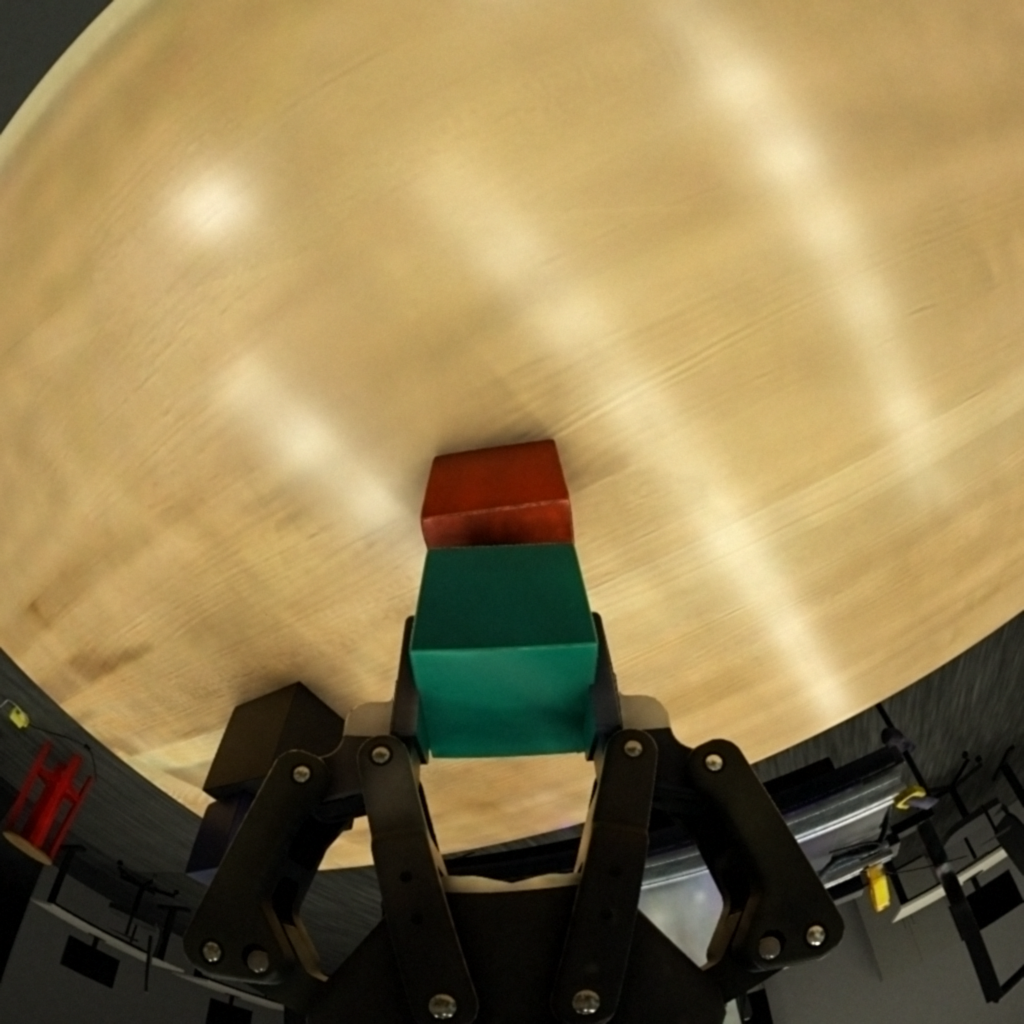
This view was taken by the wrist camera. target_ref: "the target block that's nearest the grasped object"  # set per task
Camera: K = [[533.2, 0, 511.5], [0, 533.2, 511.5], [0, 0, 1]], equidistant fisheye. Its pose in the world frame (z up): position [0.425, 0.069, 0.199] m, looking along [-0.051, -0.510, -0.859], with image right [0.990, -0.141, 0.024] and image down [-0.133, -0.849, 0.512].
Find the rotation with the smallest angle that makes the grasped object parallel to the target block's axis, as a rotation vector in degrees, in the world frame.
[1, -1, 0]
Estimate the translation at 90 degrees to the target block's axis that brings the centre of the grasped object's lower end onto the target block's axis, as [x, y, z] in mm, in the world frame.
[0.4, -0.3, 0.0]
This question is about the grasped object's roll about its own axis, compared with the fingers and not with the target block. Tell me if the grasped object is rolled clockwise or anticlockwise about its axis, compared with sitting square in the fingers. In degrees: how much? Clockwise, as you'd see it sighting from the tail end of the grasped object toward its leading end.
anticlockwise, 2°
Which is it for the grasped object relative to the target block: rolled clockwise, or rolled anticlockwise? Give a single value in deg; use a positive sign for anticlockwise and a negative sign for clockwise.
-6
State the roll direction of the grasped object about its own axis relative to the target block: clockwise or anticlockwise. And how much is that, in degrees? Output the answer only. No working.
clockwise, 6°
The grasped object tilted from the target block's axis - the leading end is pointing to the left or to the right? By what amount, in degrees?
0°
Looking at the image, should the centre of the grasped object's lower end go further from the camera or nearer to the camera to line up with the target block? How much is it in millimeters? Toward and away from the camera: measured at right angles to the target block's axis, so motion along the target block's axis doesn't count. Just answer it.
further, 0.2 mm
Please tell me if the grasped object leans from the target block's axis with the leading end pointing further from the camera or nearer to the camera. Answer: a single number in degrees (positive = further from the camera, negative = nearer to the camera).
1
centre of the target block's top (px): (504, 570)
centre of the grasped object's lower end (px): (504, 603)
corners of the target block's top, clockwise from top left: (417, 519), (571, 498), (581, 614), (448, 630)
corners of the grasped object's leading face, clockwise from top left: (425, 546), (576, 540), (571, 650), (442, 656)
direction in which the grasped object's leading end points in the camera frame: [-0.03, -0.49, 0.87]
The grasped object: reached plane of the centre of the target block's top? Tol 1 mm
no
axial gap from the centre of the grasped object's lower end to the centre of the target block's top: 18.0 mm
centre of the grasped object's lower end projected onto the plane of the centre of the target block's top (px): (503, 570)
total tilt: 2°
